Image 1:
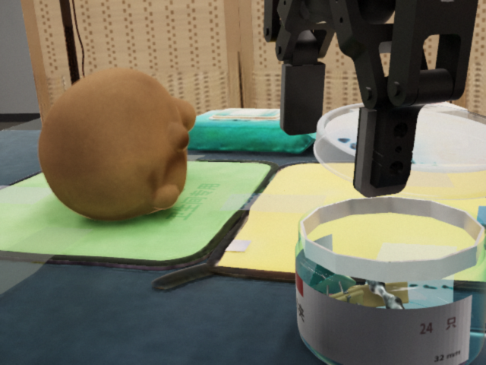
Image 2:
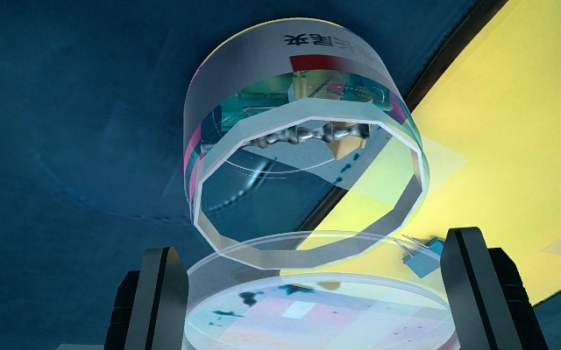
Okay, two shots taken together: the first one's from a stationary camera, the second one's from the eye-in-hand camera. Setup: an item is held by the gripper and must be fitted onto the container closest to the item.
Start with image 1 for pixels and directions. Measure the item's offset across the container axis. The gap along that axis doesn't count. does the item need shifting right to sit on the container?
no
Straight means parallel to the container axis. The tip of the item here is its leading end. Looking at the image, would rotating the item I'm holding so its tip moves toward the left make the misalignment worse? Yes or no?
Yes
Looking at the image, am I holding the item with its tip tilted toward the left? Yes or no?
Yes
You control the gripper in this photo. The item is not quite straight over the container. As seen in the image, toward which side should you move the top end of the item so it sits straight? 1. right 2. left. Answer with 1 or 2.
2
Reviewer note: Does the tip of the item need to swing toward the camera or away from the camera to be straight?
The tip needs to swing 6° toward the camera.
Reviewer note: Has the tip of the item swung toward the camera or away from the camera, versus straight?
The tip has swung 6° away from the camera.
